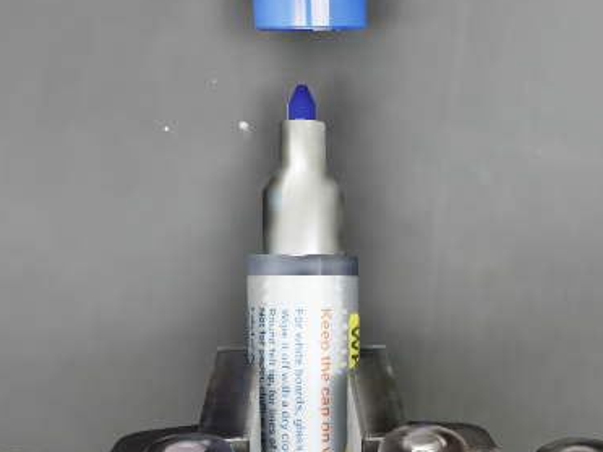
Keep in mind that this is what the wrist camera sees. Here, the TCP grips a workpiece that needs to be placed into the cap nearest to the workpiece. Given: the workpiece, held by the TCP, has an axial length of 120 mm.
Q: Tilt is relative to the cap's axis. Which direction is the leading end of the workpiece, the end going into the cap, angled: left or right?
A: right
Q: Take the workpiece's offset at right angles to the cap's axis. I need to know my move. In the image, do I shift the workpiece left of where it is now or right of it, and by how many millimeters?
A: Right of it, 1.8 mm
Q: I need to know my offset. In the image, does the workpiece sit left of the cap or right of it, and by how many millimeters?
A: Left of it, 1.8 mm
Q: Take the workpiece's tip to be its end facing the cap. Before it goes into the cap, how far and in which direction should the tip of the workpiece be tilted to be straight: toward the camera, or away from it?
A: 14° toward the camera
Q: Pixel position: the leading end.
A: (301, 83)
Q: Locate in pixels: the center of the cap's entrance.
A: (310, 29)
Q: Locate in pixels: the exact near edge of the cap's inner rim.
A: (311, 28)
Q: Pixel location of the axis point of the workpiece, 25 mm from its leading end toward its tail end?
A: (303, 240)
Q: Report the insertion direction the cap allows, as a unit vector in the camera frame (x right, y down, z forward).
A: [-0.01, -0.95, -0.31]
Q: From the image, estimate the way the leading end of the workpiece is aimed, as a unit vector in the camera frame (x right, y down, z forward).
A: [0.00, -1.00, -0.07]
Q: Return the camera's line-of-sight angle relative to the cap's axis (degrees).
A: 89
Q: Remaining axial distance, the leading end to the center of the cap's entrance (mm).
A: 8.2 mm
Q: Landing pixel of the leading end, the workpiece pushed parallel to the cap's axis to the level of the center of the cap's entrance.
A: (299, 29)
